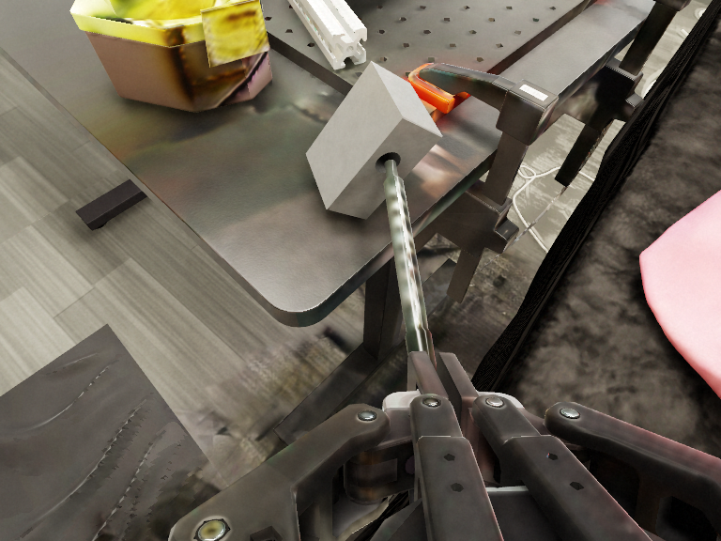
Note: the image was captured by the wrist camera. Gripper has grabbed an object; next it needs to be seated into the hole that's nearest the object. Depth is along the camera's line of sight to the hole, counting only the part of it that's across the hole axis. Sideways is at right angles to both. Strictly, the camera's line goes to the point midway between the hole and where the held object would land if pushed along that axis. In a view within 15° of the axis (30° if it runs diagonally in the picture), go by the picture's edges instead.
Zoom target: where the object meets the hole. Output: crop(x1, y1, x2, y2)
crop(340, 140, 440, 240)
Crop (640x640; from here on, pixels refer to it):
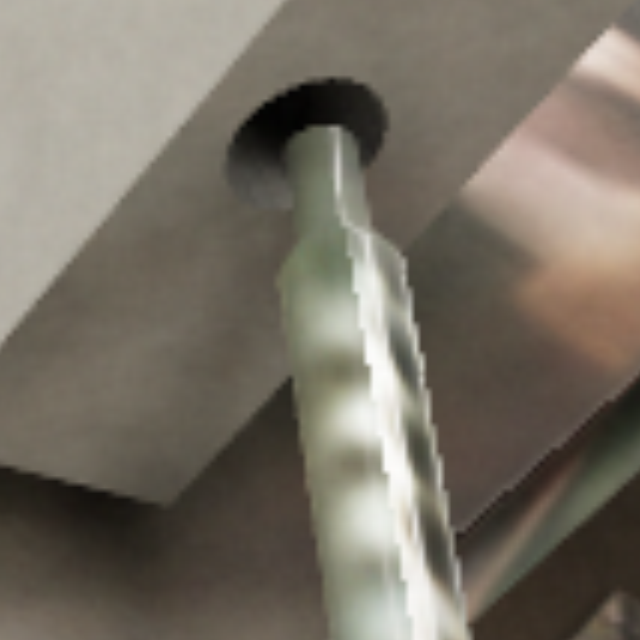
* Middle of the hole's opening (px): (305, 146)
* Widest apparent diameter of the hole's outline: 176 px
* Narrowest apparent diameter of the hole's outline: 115 px
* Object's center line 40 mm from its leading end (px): (385, 553)
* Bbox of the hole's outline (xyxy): [223, 78, 387, 210]
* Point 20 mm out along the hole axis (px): (393, 322)
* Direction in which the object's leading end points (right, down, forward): [-0.09, -0.87, 0.48]
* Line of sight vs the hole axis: 49.3°
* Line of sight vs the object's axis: 48.2°

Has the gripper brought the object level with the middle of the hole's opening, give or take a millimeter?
Yes
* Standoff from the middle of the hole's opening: 0.9 mm
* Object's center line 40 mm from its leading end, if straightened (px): (506, 520)

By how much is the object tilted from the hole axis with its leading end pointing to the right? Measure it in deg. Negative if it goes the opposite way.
13.1
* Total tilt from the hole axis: 13.4°
